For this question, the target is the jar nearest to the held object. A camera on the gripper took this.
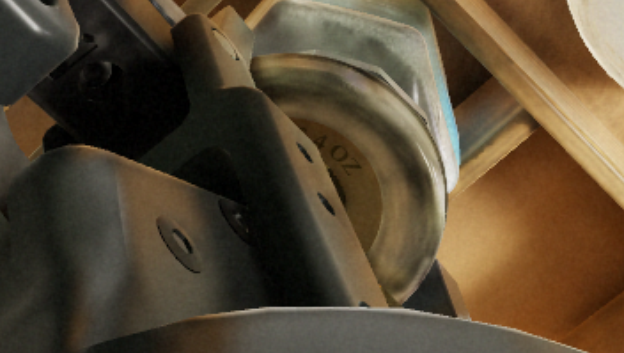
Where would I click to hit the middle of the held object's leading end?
(296, 194)
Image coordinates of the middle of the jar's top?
(313, 177)
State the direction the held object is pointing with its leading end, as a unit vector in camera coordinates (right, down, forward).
[0.13, -0.33, 0.94]
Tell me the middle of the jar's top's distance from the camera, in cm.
18.3 cm
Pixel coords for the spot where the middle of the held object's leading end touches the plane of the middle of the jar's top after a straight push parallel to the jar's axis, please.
(301, 175)
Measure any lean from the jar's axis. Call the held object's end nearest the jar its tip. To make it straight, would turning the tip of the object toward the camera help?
No
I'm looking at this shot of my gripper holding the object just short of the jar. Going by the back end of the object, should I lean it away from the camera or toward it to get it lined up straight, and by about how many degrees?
Toward the camera, 2.8°
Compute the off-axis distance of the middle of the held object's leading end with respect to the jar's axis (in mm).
2.1
